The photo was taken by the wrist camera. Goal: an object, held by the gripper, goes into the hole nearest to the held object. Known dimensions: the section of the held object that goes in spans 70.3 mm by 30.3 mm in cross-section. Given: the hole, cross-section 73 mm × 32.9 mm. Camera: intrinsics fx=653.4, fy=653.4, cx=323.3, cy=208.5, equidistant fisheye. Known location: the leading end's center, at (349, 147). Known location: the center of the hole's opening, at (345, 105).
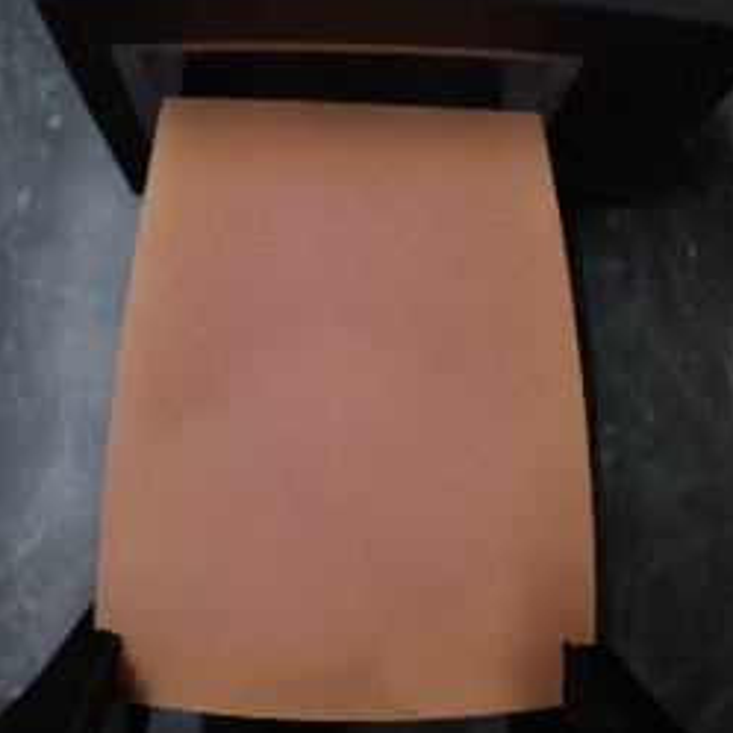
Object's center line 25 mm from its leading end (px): (348, 262)
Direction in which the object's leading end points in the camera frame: [0.03, -0.88, 0.48]
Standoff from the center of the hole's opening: 3.4 mm
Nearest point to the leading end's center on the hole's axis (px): (345, 120)
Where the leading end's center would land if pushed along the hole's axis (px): (349, 133)
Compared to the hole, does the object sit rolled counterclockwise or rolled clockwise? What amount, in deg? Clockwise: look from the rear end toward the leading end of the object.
0.4° clockwise
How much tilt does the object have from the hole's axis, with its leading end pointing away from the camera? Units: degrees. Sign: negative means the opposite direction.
3.8
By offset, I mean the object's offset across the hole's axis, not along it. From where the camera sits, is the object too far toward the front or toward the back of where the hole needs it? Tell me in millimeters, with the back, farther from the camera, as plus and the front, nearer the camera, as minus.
+10.0 mm
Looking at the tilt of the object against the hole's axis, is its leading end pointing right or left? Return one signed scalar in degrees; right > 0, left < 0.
0.3
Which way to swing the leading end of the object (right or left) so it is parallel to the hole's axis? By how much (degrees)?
0.3° left
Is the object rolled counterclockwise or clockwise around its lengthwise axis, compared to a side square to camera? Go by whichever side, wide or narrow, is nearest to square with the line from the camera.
Clockwise
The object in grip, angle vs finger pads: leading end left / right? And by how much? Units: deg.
1.3° left
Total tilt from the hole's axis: 3.8°
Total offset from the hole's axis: 10.0 mm
